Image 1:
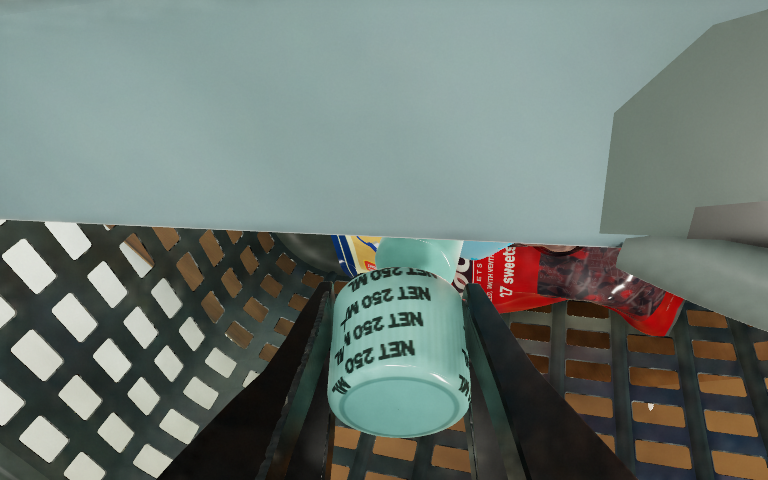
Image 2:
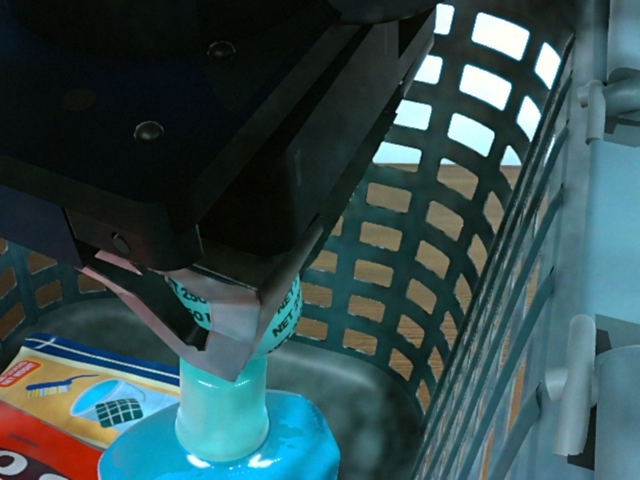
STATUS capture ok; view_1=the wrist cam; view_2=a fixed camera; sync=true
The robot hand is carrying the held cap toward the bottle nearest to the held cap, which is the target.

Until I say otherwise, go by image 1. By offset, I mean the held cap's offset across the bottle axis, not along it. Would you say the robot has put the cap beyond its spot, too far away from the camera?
No
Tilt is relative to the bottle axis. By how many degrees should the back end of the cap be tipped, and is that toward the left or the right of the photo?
14°, toward the left.
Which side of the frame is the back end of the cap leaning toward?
Right
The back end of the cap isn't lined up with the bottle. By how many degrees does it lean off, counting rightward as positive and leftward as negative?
+14°
